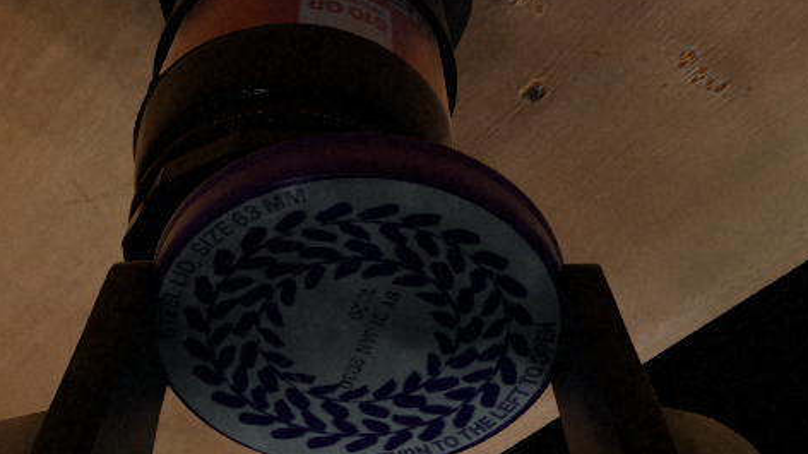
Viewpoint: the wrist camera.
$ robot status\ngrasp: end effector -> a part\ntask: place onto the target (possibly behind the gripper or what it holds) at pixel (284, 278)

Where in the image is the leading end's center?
(359,300)

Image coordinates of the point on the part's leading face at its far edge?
(346,433)

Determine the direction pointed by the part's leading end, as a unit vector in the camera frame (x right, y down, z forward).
[-0.01, -0.46, 0.89]

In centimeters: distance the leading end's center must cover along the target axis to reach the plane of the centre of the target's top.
1.39 cm

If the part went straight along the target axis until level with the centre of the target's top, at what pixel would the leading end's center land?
(359,240)

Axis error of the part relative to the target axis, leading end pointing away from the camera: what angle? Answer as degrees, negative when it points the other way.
1

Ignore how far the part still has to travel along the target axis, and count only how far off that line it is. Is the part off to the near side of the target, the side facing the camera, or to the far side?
near

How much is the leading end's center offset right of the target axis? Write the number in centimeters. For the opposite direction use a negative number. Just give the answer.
1.33

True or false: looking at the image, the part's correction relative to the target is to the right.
False

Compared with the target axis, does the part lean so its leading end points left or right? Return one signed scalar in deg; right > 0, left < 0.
1
